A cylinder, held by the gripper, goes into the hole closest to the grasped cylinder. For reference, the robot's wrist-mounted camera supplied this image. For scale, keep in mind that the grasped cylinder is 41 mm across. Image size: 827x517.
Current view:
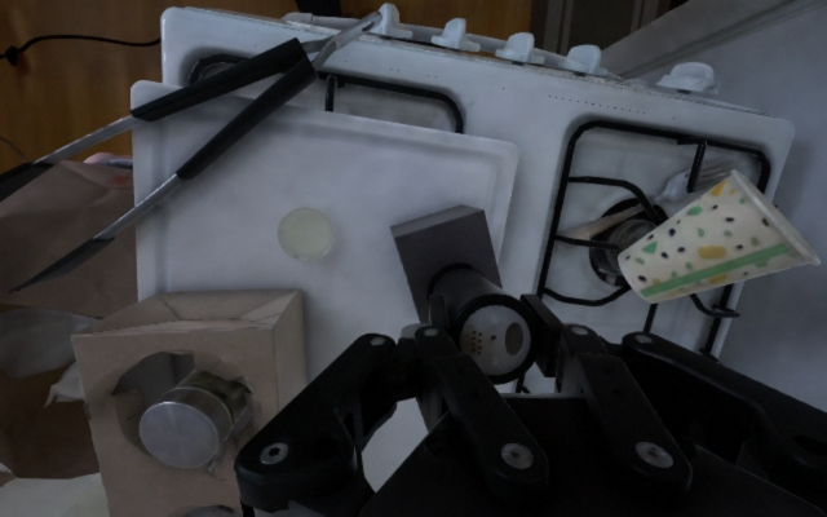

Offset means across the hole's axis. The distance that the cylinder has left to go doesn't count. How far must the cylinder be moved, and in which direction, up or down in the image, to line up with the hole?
2 mm up
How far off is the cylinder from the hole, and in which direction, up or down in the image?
2 mm down
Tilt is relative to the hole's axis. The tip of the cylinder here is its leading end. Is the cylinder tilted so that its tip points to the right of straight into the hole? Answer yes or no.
yes
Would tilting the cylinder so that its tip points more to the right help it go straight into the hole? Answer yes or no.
no
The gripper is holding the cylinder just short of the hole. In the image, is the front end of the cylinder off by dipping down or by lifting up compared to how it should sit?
down
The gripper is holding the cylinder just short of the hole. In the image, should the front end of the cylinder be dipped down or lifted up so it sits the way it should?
up
